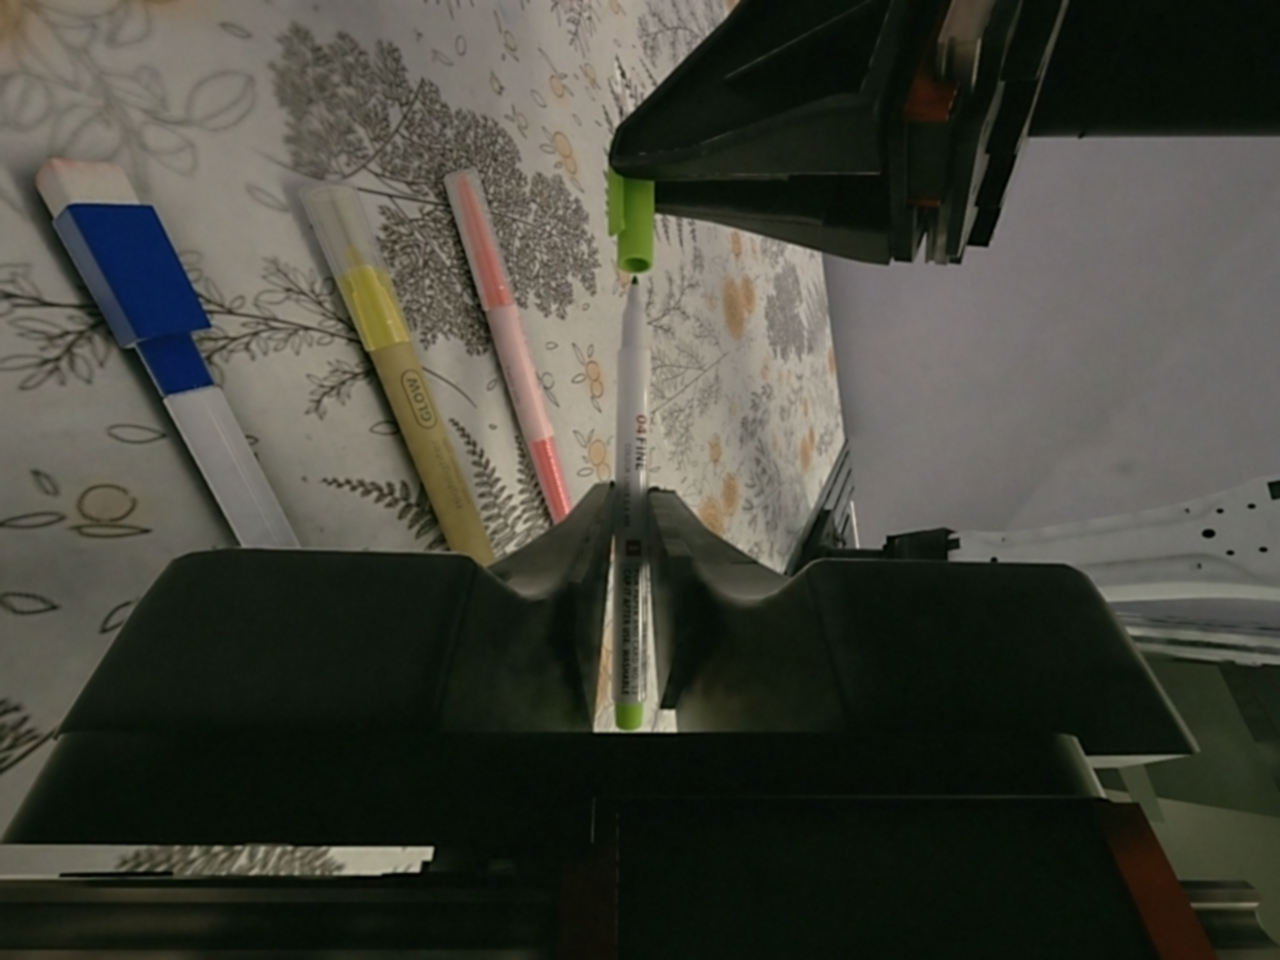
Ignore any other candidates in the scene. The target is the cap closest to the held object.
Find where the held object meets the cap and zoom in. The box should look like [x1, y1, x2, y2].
[570, 230, 720, 380]
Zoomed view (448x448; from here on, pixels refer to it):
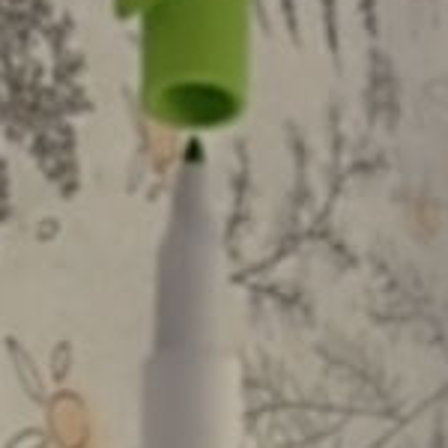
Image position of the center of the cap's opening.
(194, 103)
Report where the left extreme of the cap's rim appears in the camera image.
(153, 103)
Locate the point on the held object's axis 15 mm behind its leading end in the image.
(191, 280)
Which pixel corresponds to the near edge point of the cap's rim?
(194, 82)
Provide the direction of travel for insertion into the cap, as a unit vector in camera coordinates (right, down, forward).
[0.01, -1.00, 0.10]
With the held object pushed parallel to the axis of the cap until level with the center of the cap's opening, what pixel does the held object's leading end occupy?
(194, 94)
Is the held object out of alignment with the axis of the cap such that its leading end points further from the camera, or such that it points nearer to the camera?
nearer
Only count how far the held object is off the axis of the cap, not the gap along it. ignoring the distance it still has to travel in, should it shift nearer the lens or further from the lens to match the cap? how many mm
further from the lens, 1.8 mm
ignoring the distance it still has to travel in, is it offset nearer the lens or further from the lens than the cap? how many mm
nearer the lens, 1.8 mm
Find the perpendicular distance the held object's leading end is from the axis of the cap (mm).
1.8
